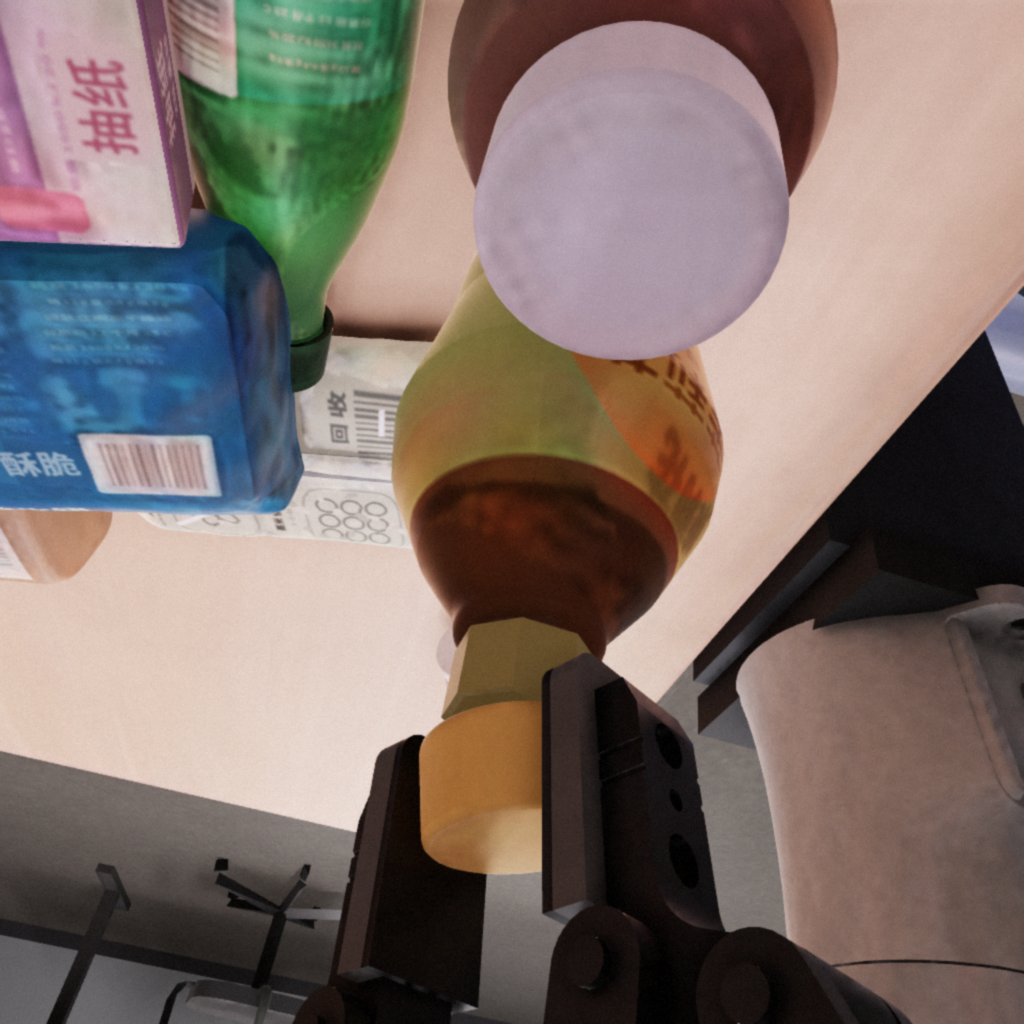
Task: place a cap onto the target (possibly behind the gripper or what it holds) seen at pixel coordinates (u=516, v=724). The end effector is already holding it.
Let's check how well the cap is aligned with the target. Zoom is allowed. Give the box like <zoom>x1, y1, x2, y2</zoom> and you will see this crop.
<zoom>380, 630, 650, 900</zoom>
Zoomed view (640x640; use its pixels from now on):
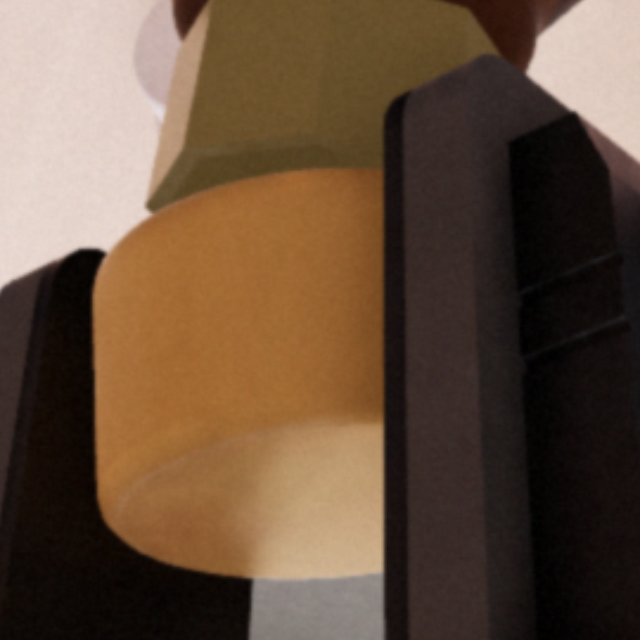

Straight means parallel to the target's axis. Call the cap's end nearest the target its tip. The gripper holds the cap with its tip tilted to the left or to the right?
The tip is tilted to the left.

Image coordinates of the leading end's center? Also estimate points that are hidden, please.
[317, 268]

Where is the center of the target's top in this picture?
[323, 225]

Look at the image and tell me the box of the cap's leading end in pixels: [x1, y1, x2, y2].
[93, 159, 539, 360]

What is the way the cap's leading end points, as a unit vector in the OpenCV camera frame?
[-0.07, -0.75, 0.66]

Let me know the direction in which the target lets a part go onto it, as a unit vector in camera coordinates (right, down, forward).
[0.13, -0.75, 0.65]

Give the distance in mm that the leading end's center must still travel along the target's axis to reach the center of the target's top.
3.4 mm

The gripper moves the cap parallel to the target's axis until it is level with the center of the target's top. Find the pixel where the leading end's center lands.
[324, 222]

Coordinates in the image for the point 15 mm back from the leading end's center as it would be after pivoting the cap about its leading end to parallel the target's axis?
[286, 485]

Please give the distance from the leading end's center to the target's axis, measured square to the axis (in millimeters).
0.3 mm
